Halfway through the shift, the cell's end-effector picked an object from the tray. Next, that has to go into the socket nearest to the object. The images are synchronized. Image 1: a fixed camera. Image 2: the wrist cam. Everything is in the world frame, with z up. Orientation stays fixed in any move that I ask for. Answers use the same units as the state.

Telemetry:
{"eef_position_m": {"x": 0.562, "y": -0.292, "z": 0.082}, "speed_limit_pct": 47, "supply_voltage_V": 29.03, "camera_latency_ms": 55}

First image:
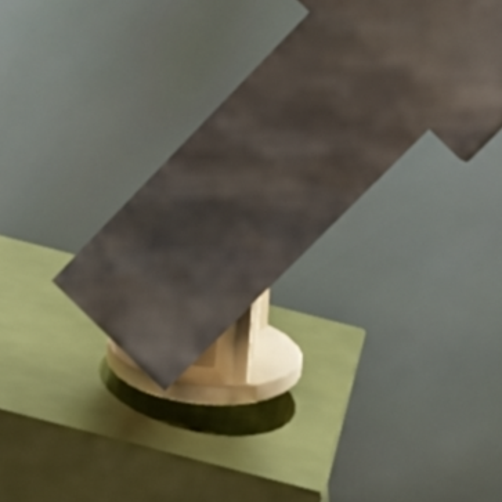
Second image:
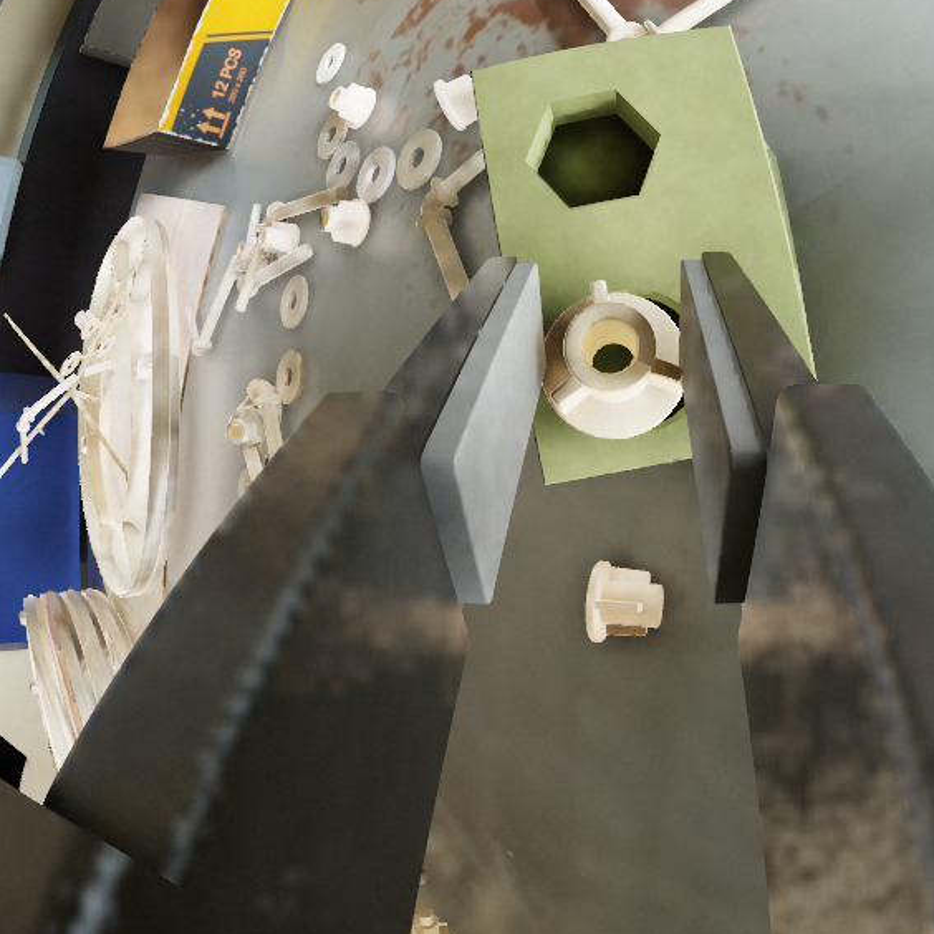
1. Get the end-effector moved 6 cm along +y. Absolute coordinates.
{"x": 0.562, "y": -0.232, "z": 0.082}
